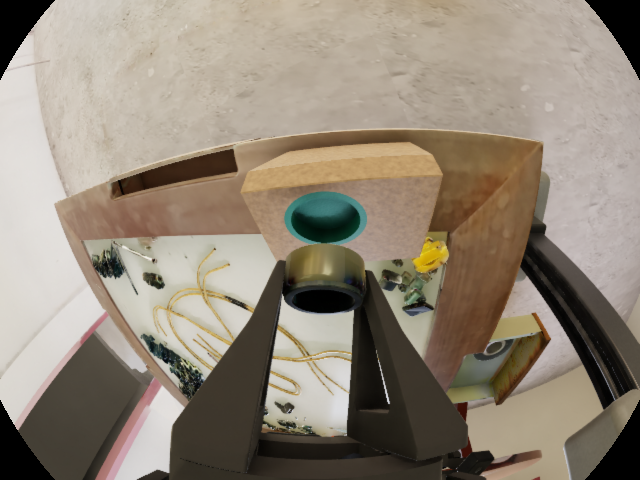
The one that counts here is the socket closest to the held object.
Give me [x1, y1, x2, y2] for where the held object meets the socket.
[230, 140, 420, 330]
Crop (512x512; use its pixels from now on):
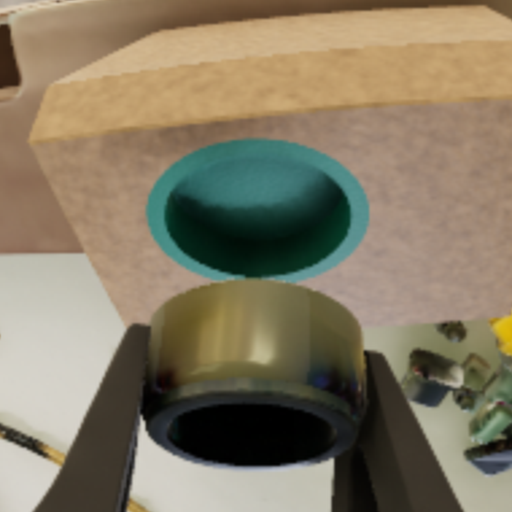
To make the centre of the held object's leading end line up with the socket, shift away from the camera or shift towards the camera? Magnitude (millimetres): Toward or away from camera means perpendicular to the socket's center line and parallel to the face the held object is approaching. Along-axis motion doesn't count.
5.5 mm away
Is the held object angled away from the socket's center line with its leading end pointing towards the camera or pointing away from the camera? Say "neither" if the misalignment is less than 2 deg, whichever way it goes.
neither
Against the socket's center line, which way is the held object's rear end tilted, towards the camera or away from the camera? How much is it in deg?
0 deg
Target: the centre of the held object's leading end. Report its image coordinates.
(254, 337)
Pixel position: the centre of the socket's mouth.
(257, 221)
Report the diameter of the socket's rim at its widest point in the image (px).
187
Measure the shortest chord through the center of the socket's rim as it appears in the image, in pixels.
123
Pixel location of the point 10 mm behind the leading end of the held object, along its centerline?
(253, 392)
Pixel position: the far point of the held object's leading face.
(254, 385)
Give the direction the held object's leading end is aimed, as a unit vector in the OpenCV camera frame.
[0.04, -0.80, 0.59]
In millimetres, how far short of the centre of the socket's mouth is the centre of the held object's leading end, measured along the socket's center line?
29.9 mm
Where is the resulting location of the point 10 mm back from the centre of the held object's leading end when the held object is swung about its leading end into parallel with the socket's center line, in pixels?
(254, 391)
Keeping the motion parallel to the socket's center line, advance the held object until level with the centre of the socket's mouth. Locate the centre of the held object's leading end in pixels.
(256, 202)
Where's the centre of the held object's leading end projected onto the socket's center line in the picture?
(256, 353)
